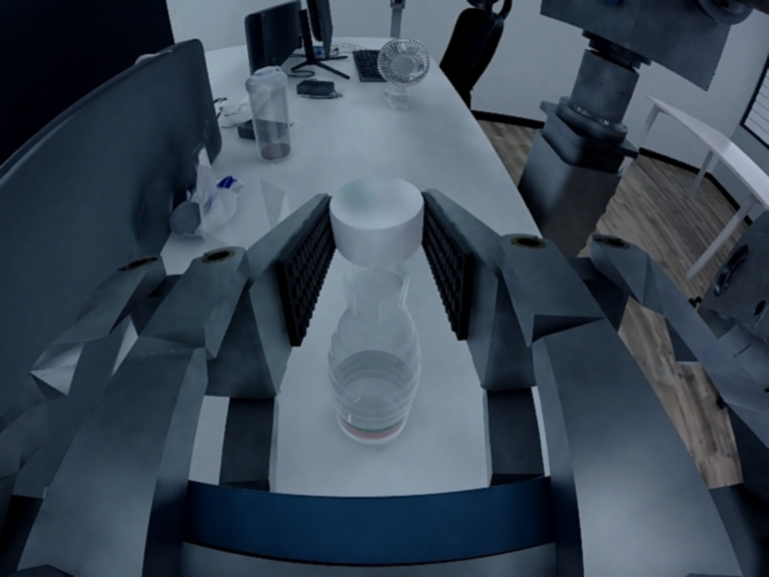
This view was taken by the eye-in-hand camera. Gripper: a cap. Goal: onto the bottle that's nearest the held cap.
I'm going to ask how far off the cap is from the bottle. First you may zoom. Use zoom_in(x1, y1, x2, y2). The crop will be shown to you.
zoom_in(290, 180, 460, 350)
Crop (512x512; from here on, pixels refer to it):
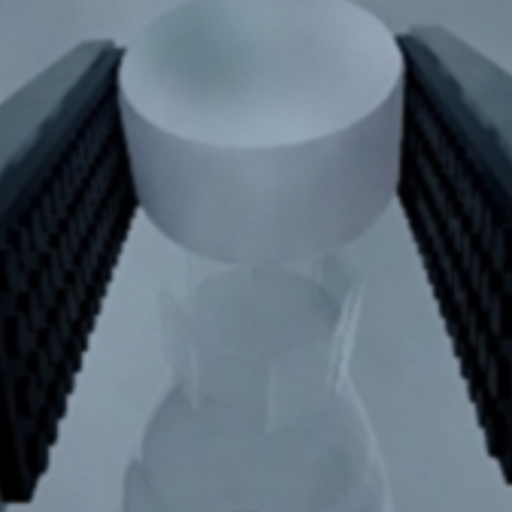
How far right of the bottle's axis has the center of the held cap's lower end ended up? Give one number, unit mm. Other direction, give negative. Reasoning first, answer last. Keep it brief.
Lower end at [266, 177], bottle at [261, 284]
Gap along the axis ≈ 16.1 mm
Pushed straight on, it lands at [262, 263]
Its miss has a component of 0.3 px right
Scale that way ≈ 7.32 px/mm
Offset = 0.3 / 7.32 = 0.0 mm
Final answer: 0.0
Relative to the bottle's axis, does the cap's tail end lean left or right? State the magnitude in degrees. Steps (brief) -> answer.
Lower end at [266, 177]
10 mm back along its center line: [263, 115]
If it were straight, that would be at [270, 117]
The difference has a component of 7.0 px left
At about 8.37 px/mm, that's 7.0 / 8.37 = 0.8 mm
Its tail end leans asin(0.8 / 10) = 5° that way, so its lower end points right
Final answer: 5 degrees left
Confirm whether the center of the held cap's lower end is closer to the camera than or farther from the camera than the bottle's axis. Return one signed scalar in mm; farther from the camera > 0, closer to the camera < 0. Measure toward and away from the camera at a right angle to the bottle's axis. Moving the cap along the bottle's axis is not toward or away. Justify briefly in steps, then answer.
Lower end at [266, 177], bottle at [261, 284]
Gap along the axis ≈ 16.1 mm
Pushed straight on, it lands at [262, 263]
Its miss has a component of 21.7 px farther from the camera
Scale that way ≈ 5.48 px/mm
Offset = 21.7 / 5.48 = 4.0 mm
Final answer: 4.0
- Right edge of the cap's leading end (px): [396, 177]
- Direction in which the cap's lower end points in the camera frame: [0.03, 0.64, 0.76]
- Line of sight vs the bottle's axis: 41 degrees
